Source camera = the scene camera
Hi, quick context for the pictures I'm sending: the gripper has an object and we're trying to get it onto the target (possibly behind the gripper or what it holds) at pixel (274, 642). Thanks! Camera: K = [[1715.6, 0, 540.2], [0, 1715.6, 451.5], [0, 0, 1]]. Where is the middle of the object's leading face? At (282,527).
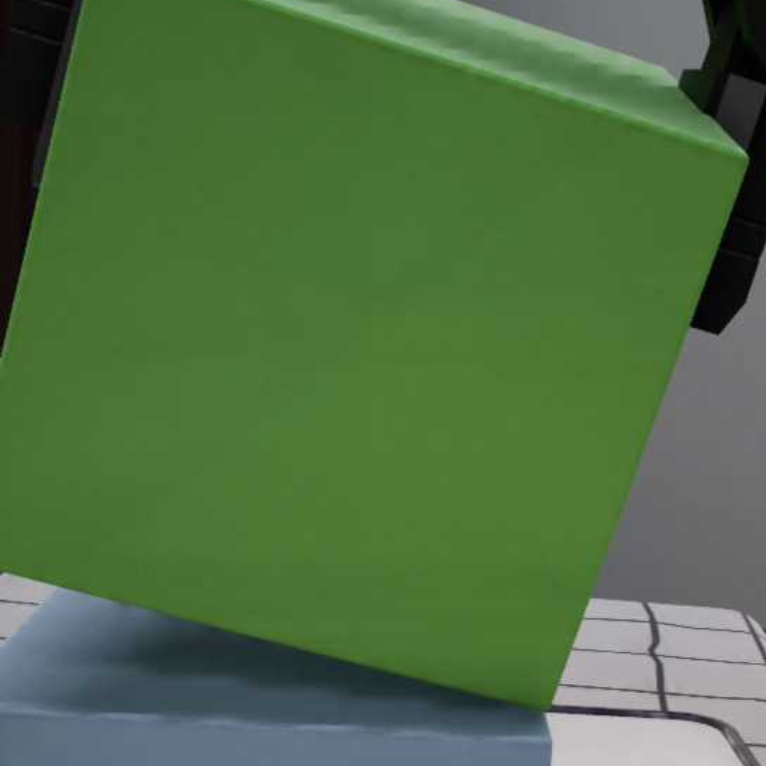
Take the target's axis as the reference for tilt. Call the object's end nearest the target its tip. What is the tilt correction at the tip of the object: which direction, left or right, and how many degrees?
Right, 12°
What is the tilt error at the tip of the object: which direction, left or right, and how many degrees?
Left, 12°
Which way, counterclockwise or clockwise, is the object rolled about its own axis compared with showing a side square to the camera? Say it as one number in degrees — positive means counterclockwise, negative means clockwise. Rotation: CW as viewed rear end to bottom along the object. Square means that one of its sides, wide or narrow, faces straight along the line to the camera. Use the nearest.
+2
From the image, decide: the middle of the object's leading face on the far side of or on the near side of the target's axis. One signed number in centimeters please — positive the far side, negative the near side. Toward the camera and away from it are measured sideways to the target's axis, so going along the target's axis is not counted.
+0.36
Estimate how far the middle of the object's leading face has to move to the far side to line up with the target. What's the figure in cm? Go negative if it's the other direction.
-0.36
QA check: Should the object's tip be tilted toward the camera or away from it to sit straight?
The tip should be tilted 14° toward the camera.
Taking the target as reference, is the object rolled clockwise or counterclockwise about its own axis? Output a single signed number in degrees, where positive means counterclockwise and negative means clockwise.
+3
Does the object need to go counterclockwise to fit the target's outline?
No
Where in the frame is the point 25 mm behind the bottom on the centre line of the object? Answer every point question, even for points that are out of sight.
(332,359)
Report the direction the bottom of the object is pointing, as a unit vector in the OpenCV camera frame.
[-0.31, 0.90, 0.31]
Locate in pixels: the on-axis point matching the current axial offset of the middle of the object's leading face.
(281,532)
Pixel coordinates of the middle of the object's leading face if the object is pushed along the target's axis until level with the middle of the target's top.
(276,635)
